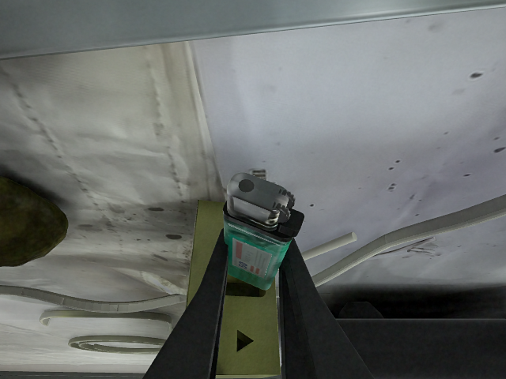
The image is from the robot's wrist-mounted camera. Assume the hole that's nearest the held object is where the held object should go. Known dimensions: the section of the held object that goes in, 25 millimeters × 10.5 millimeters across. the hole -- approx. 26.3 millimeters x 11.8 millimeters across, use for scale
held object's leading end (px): (249, 273)
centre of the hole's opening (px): (243, 285)
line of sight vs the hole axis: 19.9°
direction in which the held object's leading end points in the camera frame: [-0.07, 0.54, 0.84]
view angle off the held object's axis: 17.1°
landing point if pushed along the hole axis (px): (243, 282)
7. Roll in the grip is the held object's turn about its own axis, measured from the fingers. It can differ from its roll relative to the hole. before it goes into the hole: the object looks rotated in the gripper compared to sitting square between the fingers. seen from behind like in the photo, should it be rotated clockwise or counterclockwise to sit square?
counterclockwise
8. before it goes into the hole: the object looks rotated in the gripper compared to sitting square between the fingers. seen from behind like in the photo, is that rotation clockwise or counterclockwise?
clockwise
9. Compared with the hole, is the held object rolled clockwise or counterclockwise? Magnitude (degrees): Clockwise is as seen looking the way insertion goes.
23.2° clockwise
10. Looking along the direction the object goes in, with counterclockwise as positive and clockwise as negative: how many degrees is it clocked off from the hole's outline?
-23.2°
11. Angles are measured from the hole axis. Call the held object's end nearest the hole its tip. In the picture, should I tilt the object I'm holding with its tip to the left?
Yes
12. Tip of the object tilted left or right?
Right
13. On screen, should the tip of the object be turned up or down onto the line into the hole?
down
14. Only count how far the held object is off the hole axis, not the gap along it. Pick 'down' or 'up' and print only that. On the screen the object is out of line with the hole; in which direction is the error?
up
